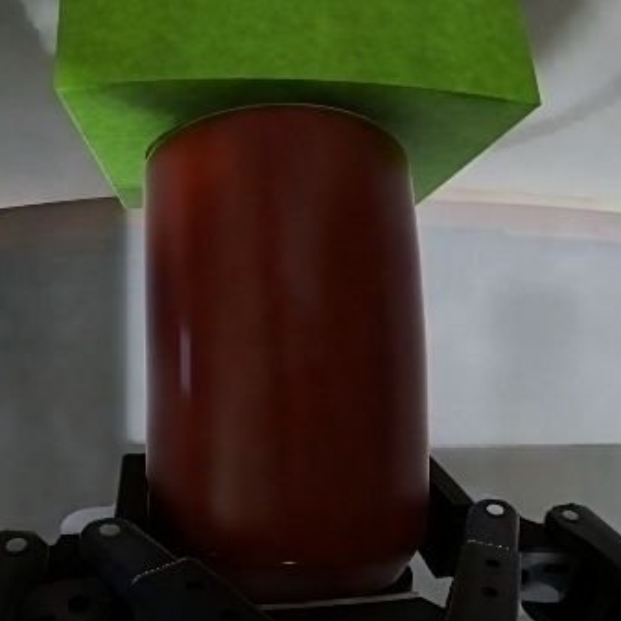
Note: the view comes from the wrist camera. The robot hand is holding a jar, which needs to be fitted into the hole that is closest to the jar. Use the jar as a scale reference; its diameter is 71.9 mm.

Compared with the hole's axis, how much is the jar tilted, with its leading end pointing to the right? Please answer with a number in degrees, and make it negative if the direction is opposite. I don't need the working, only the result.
-1
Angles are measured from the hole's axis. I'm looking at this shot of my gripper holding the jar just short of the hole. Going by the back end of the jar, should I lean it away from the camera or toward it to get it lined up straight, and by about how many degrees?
Away from the camera, 4°
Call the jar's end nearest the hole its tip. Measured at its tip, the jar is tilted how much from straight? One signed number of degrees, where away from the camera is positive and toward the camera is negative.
+4°
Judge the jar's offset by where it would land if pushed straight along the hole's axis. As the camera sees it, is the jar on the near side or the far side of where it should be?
the near side
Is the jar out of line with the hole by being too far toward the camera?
Yes
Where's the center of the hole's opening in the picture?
x=272, y=160
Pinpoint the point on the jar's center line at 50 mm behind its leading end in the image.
x=285, y=342
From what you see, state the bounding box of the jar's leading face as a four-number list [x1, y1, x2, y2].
[149, 99, 400, 203]
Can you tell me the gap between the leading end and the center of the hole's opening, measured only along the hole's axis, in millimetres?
5.6 mm
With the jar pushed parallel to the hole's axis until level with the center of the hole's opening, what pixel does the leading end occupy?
x=274, y=142
